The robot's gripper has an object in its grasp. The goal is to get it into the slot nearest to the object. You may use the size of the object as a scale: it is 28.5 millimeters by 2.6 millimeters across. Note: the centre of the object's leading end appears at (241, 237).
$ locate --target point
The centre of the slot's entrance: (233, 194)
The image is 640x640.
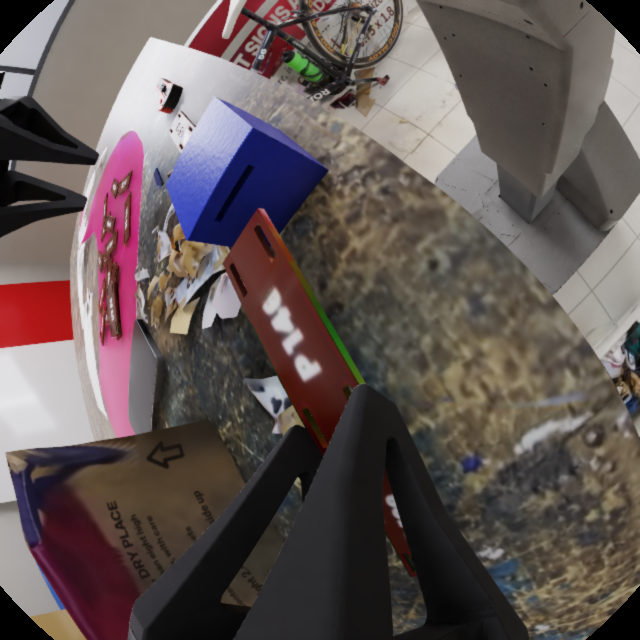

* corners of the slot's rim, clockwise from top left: (248, 164), (254, 166), (220, 222), (214, 220)
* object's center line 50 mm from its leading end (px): (307, 363)
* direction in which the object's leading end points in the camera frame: [-0.48, -0.84, 0.23]
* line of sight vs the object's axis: 55°
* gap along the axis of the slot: 26 mm
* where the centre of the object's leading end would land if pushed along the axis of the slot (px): (218, 199)
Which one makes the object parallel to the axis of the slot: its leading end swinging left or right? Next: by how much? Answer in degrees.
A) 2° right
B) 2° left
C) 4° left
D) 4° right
C
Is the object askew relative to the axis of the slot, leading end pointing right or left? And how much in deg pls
right, 4°
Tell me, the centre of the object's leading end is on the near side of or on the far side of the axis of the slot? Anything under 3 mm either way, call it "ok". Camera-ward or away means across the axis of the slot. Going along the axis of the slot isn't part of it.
ok
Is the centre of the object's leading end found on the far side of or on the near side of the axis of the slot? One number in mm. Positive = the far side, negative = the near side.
-2
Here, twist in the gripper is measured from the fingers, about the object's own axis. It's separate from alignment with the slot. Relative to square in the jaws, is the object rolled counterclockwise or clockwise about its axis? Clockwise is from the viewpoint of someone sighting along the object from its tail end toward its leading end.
counterclockwise
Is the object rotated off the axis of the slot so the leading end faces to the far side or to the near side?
near side
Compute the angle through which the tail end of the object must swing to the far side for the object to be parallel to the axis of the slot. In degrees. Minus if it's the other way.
-8
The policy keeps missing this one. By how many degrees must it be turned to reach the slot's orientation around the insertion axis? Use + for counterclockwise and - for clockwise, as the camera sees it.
-7°
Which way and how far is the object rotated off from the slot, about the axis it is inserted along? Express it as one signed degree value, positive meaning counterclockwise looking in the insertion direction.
+7°
